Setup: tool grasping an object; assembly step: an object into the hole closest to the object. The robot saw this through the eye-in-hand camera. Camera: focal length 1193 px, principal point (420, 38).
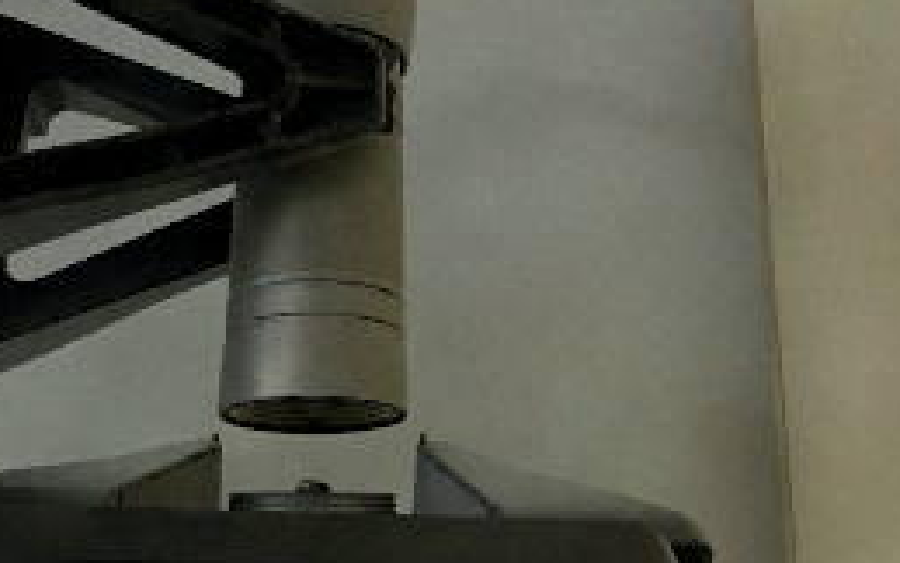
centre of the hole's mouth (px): (313, 416)
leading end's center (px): (313, 479)
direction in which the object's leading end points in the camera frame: [0.00, -0.93, 0.38]
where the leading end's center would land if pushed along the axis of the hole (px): (315, 426)

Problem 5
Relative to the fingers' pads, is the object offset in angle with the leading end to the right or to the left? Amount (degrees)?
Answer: Unclear from this view: somewhere between 10° left and 19° right. I'd look again from closer, or from another side.

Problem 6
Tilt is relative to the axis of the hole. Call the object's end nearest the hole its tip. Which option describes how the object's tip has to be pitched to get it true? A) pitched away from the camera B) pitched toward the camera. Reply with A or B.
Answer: A

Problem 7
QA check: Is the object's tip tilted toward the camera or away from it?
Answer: The tip is tilted 7° toward the camera.

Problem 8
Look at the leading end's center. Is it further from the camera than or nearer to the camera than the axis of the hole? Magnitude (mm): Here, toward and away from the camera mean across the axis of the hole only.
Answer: Can't tell exactly from this view: somewhere between 5 mm further and 15 mm further. A closer look or another angle would help.
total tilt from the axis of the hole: 7°
